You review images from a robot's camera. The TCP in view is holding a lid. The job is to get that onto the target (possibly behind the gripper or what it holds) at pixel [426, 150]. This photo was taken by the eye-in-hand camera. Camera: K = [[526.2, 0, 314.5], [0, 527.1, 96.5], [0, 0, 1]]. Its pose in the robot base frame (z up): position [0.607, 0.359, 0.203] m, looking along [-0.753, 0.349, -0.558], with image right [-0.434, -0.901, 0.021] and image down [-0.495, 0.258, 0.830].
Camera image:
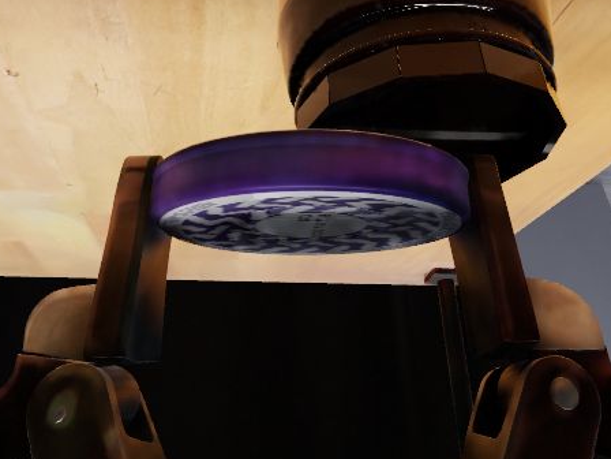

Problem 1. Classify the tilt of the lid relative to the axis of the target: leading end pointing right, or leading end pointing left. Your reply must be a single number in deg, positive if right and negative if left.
2.1
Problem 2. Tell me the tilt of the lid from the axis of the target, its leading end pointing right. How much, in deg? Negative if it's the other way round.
2.1
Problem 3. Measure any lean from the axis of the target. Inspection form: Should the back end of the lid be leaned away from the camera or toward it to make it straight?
The back end should be leaned 8.1° toward the camera.
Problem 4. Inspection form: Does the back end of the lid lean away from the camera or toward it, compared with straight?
The back end leans 8.1° away from the camera.
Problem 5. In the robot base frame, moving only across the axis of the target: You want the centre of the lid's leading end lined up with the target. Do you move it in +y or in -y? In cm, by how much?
2.4 cm -y
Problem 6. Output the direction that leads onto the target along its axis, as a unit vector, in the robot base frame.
[0.00, 0.00, -1.00]
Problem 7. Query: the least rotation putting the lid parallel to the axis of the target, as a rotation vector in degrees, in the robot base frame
[5, 7, 0]
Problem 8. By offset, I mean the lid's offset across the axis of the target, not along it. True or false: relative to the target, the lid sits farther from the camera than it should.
False
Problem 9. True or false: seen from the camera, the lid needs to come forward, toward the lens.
False
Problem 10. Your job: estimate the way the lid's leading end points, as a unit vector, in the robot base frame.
[0.12, -0.08, -0.99]
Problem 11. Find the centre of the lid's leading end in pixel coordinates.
[310, 185]
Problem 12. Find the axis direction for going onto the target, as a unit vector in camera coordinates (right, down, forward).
[-0.02, -0.83, 0.56]
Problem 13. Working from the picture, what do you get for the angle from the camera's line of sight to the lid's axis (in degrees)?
74.0
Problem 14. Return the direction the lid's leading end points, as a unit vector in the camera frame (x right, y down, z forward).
[0.00, -0.90, 0.43]
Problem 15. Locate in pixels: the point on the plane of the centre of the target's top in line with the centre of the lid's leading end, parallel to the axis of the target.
[310, 150]
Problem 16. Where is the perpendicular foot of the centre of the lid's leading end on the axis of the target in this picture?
[431, 185]
